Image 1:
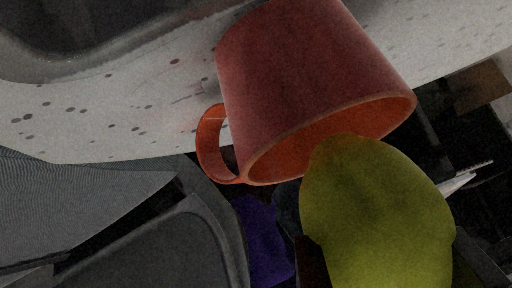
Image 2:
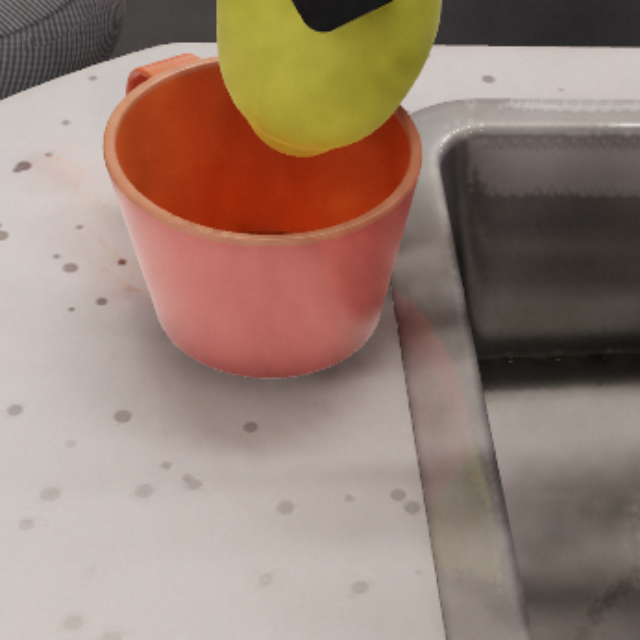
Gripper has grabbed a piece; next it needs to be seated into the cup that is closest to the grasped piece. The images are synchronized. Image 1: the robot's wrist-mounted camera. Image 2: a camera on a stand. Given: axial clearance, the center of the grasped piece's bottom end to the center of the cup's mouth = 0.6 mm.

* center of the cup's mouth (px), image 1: (330, 143)
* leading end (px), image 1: (330, 141)
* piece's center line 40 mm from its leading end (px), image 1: (394, 261)
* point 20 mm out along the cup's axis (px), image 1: (358, 203)
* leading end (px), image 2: (290, 139)
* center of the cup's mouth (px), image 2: (265, 140)
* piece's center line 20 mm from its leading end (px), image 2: (313, 53)
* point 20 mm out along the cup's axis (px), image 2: (263, 49)
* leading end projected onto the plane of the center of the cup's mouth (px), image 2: (290, 142)
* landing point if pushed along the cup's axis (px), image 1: (330, 139)
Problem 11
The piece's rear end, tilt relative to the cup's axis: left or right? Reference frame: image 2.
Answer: right
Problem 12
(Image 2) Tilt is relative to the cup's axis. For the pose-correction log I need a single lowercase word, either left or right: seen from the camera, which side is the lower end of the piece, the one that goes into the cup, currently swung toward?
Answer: left
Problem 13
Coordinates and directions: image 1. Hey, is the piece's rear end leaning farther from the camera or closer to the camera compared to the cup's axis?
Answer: closer
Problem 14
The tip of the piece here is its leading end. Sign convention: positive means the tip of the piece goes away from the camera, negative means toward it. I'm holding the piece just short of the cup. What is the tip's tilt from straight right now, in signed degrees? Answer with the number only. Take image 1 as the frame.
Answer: 12
